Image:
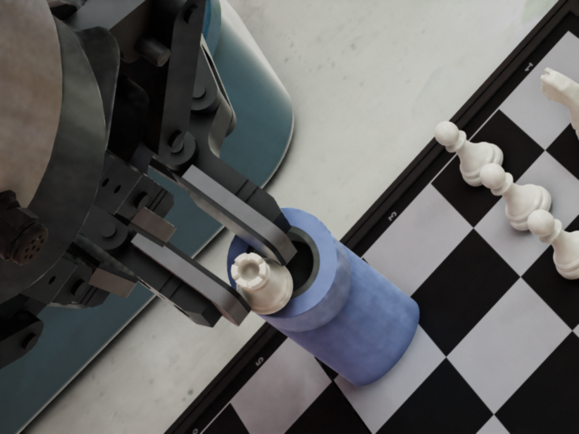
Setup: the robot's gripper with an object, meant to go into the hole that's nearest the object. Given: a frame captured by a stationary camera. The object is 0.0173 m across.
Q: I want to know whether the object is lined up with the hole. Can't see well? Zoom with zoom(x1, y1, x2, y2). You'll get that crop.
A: zoom(120, 170, 350, 400)
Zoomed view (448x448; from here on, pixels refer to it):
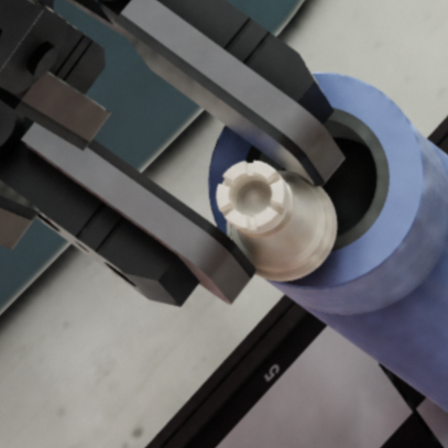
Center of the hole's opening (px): (315, 179)
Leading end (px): (283, 227)
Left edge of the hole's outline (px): (254, 181)
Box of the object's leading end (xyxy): [229, 173, 337, 282]
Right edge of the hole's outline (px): (377, 177)
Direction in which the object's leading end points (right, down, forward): [0.16, 0.21, 0.96]
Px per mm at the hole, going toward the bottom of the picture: 6.2
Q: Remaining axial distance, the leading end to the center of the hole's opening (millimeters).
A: Unclear when looking along the axis: probably 0 to 44 mm. A look from the side would help.
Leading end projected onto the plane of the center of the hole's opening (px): (290, 233)
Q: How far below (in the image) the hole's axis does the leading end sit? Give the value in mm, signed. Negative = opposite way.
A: 8.5
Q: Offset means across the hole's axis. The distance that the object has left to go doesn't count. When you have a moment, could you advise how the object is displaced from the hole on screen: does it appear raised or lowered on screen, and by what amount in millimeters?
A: Lowered, 8.5 mm
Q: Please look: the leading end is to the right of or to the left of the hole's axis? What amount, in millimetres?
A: 4.1 mm left
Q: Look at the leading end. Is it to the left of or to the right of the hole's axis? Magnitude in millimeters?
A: 4.1 mm left
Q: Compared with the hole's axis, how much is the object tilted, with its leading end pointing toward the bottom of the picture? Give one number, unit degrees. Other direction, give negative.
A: 1.2
